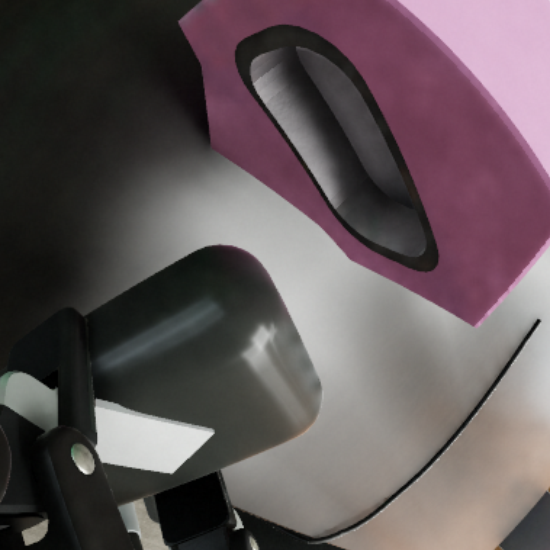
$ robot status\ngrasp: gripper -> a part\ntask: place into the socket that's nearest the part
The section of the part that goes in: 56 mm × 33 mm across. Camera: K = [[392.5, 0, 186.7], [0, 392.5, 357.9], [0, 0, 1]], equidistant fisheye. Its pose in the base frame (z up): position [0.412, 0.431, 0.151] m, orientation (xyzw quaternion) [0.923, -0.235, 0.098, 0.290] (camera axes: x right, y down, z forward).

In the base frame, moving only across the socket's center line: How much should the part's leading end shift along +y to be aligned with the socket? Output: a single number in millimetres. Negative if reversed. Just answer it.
23.5
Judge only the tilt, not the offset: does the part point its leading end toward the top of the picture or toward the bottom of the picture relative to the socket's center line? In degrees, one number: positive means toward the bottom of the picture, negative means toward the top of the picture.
17
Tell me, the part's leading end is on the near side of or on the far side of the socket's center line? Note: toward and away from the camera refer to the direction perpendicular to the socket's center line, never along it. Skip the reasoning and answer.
far side
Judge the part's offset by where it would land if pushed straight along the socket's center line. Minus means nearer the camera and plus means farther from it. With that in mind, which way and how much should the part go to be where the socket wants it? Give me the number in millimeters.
-14.0 mm
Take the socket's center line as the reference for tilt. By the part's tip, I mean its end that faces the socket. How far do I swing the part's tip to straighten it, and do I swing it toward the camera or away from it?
7°, away from the camera
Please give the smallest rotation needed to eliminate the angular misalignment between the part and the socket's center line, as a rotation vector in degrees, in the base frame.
[-5, 15, 10]
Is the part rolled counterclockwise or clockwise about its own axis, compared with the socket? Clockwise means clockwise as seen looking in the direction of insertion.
clockwise
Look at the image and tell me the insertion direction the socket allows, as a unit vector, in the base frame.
[0.95, 0.31, 0.00]
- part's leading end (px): (296, 329)
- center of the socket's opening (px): (342, 159)
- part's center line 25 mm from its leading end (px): (207, 373)
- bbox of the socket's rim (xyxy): [250, 45, 425, 256]
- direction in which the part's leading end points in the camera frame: [0.86, -0.44, -0.26]
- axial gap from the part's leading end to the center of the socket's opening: 33.5 mm
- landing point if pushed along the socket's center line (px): (385, 238)
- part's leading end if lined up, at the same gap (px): (238, 258)
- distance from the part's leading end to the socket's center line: 24.8 mm
